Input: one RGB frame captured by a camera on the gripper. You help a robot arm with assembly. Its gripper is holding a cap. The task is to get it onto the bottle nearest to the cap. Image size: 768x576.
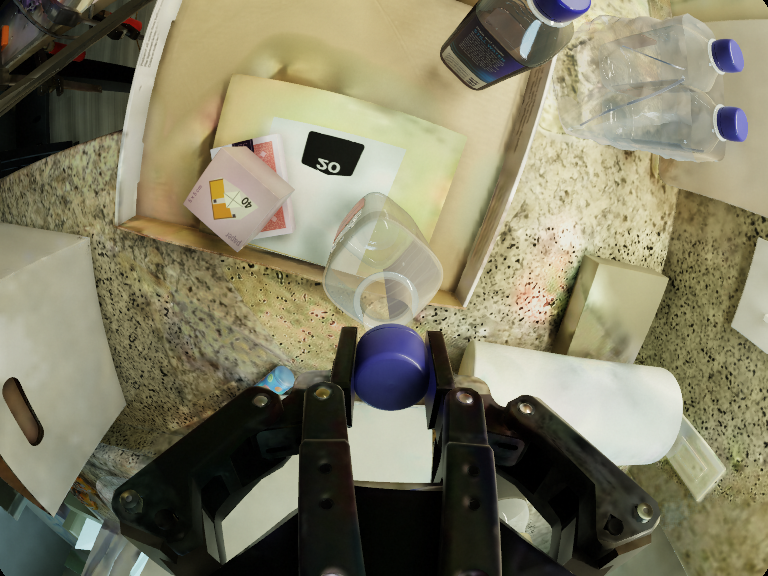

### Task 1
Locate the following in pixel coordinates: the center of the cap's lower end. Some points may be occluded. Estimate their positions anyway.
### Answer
[391, 352]
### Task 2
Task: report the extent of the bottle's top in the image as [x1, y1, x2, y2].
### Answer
[363, 298, 413, 341]
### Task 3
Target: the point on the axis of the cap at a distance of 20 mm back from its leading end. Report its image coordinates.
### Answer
[391, 382]
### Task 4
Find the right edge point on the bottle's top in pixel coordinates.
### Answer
[413, 317]
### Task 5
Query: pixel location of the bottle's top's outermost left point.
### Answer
[363, 323]
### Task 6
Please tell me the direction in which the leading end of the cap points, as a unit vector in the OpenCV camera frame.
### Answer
[0.01, -0.41, 0.91]
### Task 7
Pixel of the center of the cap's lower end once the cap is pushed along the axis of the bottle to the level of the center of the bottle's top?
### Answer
[388, 330]
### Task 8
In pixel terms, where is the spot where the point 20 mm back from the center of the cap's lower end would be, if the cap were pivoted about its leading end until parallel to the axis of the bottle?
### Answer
[394, 383]
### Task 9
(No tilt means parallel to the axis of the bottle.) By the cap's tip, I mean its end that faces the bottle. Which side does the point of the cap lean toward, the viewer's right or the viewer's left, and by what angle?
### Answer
The viewer's right, 4°
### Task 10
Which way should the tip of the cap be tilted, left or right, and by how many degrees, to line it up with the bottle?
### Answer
Left, 4 degrees
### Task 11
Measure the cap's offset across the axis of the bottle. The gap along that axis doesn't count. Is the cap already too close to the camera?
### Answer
No
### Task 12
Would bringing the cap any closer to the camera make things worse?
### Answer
No
